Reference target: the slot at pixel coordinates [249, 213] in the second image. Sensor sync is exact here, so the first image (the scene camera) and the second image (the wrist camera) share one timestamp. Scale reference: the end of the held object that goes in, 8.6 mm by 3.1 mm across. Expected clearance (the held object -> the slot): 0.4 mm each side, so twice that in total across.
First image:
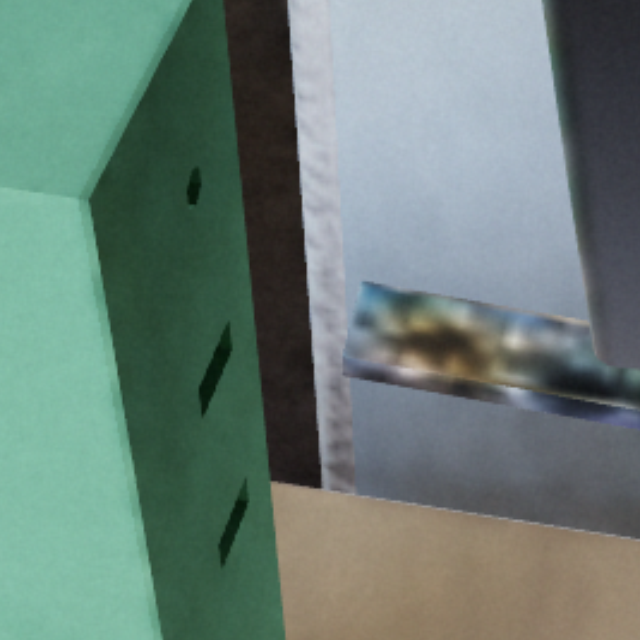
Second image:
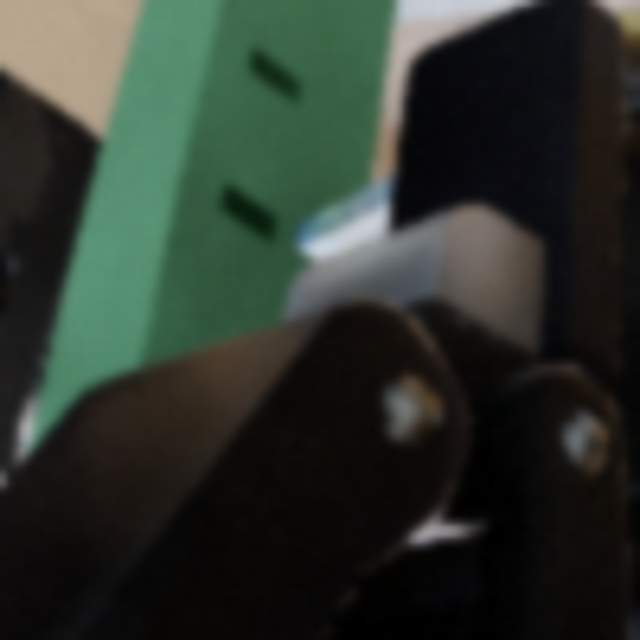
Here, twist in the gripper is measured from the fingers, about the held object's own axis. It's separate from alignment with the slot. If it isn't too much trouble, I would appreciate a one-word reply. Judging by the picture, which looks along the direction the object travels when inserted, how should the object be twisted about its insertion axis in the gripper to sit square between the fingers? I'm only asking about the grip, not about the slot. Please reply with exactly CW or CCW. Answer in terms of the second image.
CW
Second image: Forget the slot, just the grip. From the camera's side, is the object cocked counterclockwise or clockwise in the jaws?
counterclockwise
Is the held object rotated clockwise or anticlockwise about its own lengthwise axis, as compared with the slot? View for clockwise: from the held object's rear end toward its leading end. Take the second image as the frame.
anticlockwise
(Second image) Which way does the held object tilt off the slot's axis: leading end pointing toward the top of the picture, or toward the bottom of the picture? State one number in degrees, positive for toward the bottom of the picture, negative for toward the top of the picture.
6
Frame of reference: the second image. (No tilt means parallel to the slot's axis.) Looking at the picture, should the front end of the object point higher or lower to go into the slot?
higher
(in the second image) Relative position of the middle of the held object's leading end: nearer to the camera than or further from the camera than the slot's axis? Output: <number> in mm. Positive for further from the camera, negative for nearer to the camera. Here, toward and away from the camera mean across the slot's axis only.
-5.1
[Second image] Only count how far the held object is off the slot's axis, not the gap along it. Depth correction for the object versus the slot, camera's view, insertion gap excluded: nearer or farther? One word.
farther
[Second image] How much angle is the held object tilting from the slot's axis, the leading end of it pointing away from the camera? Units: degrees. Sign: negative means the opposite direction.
-1
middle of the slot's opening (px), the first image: (215, 368)
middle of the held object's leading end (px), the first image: (350, 327)
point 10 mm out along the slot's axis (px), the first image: (320, 386)
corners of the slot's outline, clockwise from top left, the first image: (228, 318), (232, 349), (202, 419), (198, 389)
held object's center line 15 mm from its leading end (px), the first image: (519, 358)
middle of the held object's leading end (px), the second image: (322, 247)
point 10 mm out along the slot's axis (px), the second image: (307, 191)
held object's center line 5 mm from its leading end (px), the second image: (353, 231)
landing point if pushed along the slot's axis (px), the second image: (241, 274)
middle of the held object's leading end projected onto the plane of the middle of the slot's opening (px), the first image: (205, 304)
